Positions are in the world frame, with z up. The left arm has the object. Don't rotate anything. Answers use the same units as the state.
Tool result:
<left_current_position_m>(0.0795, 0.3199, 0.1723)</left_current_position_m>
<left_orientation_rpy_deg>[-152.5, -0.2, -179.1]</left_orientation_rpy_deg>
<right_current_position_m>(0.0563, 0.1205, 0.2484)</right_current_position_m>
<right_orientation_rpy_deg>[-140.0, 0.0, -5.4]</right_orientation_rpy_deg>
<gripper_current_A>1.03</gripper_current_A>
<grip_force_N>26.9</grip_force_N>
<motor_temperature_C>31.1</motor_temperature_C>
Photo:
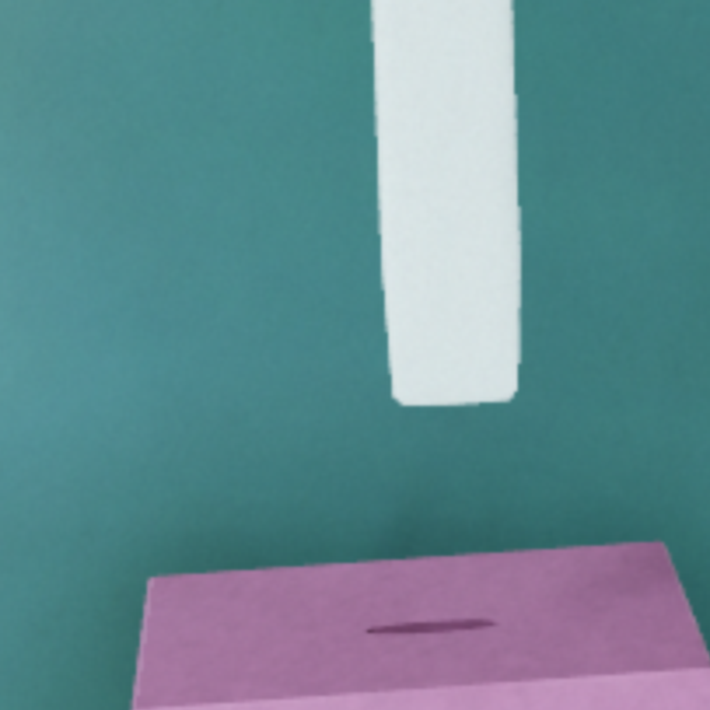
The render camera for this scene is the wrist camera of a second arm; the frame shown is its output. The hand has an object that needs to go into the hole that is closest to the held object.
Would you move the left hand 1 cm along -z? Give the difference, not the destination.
(0.0000, 0.0000, -0.0100)
